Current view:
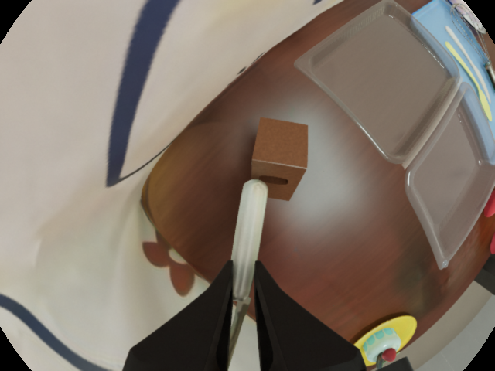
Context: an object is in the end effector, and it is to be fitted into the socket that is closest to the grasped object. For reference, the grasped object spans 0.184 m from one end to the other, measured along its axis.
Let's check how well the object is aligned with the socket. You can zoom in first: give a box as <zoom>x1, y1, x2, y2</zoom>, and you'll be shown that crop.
<zoom>210, 140, 320, 250</zoom>
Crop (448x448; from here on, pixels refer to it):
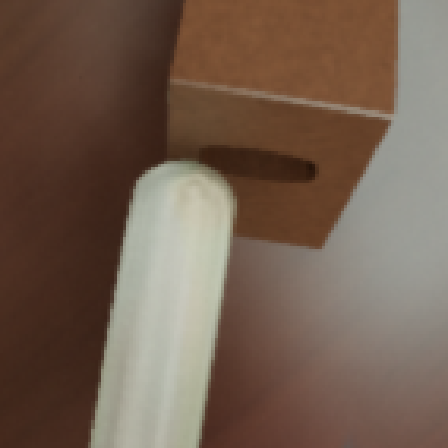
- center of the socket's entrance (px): (257, 165)
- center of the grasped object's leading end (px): (190, 166)
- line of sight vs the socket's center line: 64 deg
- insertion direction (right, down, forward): [0.18, -0.90, 0.40]
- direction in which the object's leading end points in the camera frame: [0.16, -0.81, 0.57]
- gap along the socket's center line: 1 mm
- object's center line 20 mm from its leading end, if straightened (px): (170, 275)
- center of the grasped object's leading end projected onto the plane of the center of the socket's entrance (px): (191, 159)

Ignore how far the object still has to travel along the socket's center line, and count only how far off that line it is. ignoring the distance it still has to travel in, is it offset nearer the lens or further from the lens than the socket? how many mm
further from the lens, 2 mm

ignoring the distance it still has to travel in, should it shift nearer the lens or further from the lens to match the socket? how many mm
nearer the lens, 2 mm

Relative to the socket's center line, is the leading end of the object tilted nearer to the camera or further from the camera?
further

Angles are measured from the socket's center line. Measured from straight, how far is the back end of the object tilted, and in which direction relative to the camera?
11°, toward the camera

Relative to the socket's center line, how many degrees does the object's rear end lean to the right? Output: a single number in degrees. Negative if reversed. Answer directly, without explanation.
+1
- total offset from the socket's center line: 12 mm
